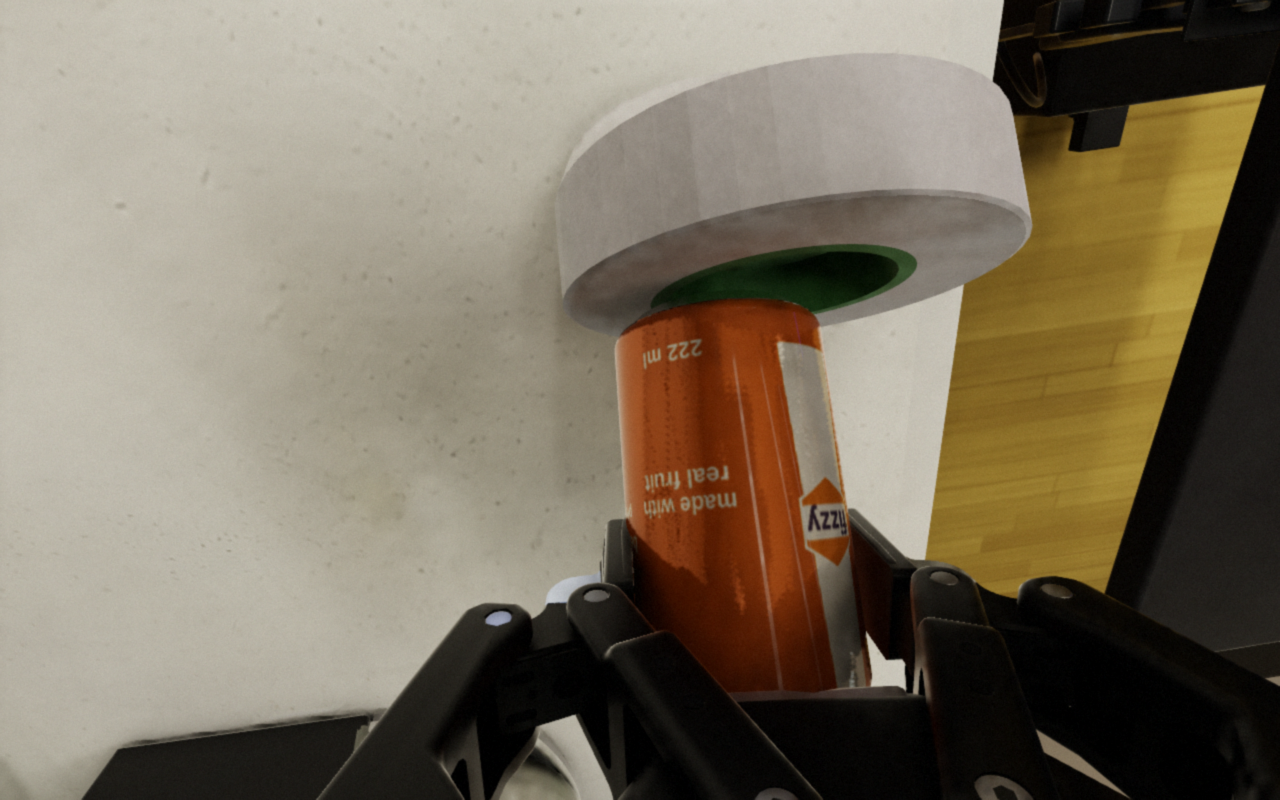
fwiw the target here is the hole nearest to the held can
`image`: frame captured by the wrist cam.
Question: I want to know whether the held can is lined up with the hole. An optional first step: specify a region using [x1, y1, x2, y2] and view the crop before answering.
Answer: [430, 80, 1100, 750]
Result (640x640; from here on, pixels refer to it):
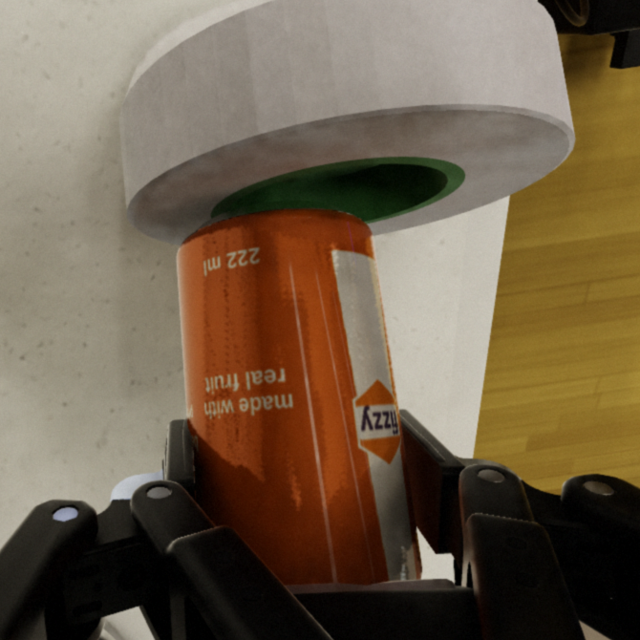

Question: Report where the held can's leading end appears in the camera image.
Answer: [270, 230]

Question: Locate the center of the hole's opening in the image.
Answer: [331, 203]

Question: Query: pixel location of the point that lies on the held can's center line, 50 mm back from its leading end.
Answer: [288, 399]

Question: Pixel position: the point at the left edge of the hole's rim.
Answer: [226, 219]

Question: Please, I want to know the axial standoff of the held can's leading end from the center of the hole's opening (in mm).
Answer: 6 mm

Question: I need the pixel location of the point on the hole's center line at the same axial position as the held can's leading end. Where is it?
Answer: [333, 222]

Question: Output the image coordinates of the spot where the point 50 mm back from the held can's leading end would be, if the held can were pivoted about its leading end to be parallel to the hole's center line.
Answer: [289, 398]

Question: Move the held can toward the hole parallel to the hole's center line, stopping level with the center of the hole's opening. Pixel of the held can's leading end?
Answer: [268, 213]

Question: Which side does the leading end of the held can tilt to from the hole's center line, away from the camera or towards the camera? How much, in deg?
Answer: Away, 6°
